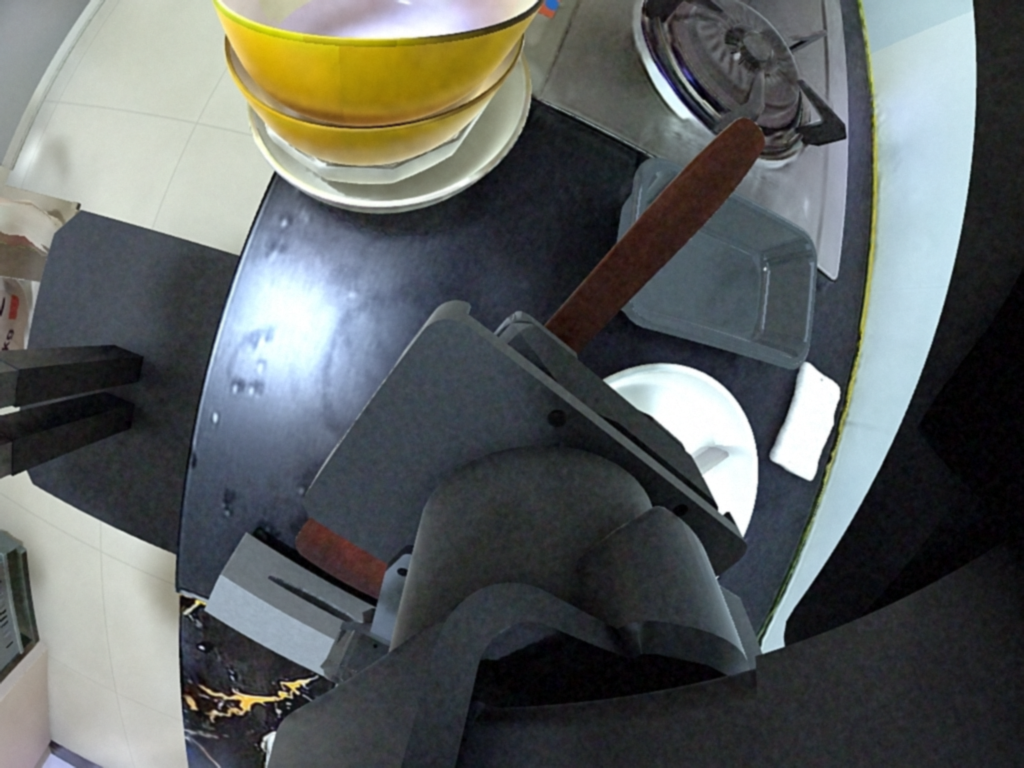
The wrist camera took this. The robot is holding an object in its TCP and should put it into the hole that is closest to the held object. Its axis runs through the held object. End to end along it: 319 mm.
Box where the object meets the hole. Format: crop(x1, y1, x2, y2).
crop(150, 150, 680, 680)
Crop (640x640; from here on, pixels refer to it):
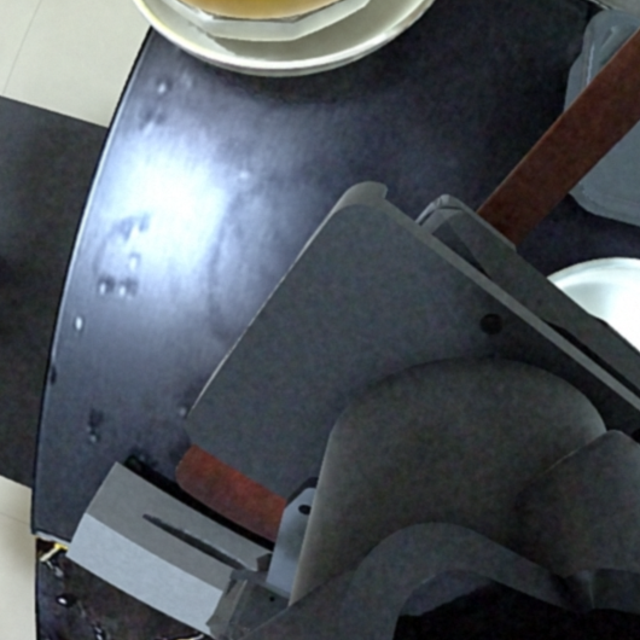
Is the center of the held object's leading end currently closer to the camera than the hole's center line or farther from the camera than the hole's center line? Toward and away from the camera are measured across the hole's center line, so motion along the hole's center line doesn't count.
farther
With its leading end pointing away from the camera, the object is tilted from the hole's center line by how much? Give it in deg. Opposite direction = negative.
+6
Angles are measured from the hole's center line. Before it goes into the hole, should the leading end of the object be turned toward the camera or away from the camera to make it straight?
toward
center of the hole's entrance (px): (209, 548)
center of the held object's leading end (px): (228, 518)
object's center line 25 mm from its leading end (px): (249, 496)
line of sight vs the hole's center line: 40 degrees
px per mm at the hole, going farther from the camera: 1.4
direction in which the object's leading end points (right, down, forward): [-0.64, 0.69, 0.33]
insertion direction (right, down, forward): [-0.62, 0.75, 0.23]
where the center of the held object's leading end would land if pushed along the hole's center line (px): (214, 536)
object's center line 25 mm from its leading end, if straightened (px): (250, 491)
